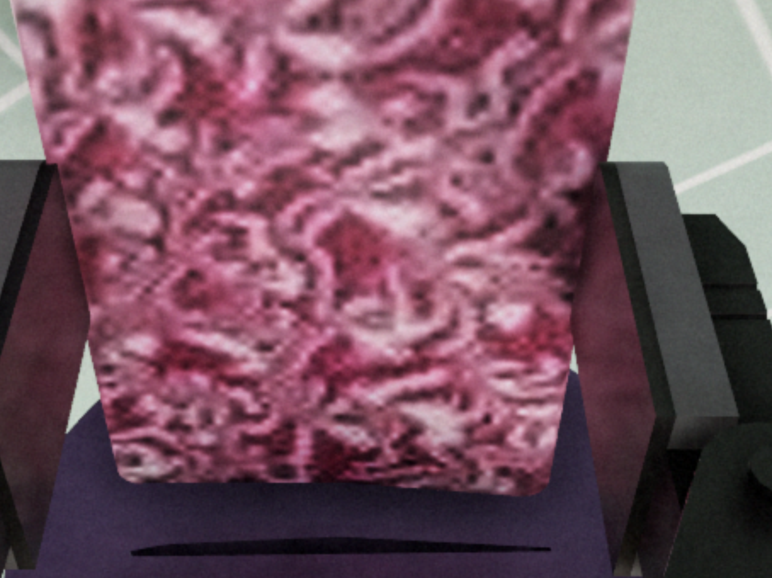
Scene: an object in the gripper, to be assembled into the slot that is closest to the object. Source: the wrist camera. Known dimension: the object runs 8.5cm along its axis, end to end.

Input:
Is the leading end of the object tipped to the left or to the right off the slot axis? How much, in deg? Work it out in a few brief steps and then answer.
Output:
Leading end at [332, 486]
50 mm back along its center line: [326, 177]
If it were straight, that would be at [296, 200]
The difference has a component of 32.9 px to the right
At about 9.88 px/mm, that's 32.9 / 9.88 = 3.3 mm
Its tail end leans asin(3.3 / 50) = 4° that way, so its leading end points to the left
Final answer: left, 4°
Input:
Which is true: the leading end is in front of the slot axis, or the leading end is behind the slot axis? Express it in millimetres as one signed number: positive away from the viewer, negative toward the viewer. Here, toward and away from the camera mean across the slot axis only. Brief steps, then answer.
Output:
Leading end at [332, 486], slot at [337, 545]
Gap along the axis ≈ 7.2 mm
Pushed straight in, it lands at [336, 516]
Its miss has a component of 28.7 px away from the viewer
Scale that way ≈ 6.22 px/mm
Offset = 28.7 / 6.22 = 4.6 mm
Final answer: 4.6
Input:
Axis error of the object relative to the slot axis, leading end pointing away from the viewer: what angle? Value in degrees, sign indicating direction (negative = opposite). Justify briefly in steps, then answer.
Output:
Leading end at [332, 486]
50 mm back along its center line: [326, 177]
If it were straight, that would be at [296, 200]
The difference has a component of 20.4 px away from the viewer
At about 6.59 px/mm, that's 20.4 / 6.59 = 3.1 mm
Its tail end leans asin(3.1 / 50) = 4° that way, so its leading end points toward the viewer
Final answer: -4
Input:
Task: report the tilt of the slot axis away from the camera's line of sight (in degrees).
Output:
32°
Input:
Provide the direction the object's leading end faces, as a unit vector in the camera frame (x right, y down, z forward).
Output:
[0.01, 0.68, 0.73]
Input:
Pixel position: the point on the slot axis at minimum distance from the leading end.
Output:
[333, 515]
